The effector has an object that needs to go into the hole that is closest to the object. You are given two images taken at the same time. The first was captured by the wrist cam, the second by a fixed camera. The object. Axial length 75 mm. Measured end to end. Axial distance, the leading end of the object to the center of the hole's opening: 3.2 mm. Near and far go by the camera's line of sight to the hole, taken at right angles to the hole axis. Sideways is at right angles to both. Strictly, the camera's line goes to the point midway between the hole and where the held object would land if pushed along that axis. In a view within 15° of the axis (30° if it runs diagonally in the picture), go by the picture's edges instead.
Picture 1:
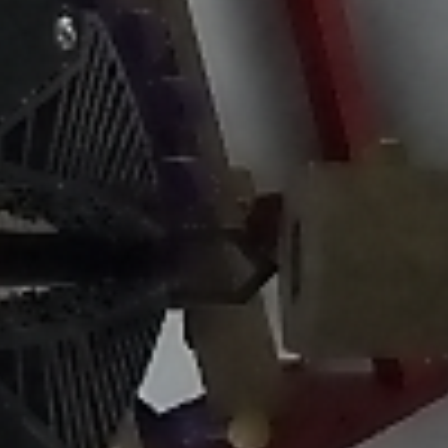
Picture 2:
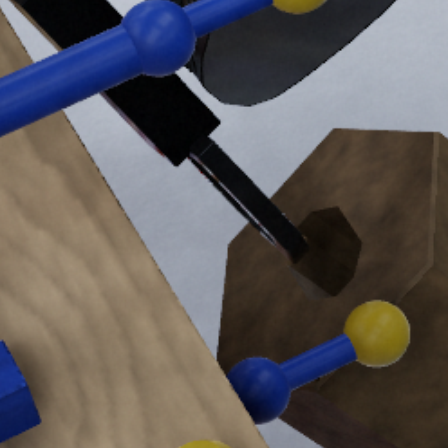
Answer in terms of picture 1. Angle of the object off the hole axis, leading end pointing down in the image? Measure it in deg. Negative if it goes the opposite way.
1
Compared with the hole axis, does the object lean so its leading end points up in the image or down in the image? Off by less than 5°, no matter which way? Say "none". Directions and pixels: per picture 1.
none
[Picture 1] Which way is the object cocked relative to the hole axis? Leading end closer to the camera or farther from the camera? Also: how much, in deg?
9° farther
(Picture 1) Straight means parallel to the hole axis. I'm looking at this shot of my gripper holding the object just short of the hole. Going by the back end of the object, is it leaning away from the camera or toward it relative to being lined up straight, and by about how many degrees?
Toward the camera, 9°
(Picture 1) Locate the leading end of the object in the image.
(277, 268)
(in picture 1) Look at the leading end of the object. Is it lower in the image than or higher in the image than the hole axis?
lower
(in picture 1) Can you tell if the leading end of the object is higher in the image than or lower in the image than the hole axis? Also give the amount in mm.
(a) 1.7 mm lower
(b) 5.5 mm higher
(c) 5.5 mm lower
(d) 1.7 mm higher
a
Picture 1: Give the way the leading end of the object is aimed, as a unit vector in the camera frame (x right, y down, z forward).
[0.85, 0.03, 0.53]
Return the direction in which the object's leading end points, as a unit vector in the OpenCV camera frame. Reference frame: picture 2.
[0.55, 0.62, 0.57]
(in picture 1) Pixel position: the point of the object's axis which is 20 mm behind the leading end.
(177, 265)
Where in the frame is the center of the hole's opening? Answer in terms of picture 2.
(323, 253)
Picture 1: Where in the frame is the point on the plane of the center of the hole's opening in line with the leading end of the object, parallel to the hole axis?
(293, 269)
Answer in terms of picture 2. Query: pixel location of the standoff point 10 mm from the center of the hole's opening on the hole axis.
(270, 215)
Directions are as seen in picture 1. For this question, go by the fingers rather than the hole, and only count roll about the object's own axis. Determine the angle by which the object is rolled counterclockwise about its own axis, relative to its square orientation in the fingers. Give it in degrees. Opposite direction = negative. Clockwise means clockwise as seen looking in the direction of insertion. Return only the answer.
11
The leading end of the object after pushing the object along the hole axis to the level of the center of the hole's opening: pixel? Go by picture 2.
(319, 268)
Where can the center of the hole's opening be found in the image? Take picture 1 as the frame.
(295, 260)
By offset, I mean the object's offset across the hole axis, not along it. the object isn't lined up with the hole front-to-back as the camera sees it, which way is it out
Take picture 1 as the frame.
back, away from the camera
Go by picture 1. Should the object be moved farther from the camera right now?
No
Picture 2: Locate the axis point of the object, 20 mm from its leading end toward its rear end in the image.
(210, 160)
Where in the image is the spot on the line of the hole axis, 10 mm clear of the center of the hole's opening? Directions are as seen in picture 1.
(245, 259)
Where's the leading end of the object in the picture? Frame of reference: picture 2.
(302, 256)
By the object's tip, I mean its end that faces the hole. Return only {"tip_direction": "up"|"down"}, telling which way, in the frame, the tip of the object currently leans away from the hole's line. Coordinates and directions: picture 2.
{"tip_direction": "down"}
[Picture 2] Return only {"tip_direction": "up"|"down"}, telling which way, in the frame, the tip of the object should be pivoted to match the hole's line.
{"tip_direction": "up"}
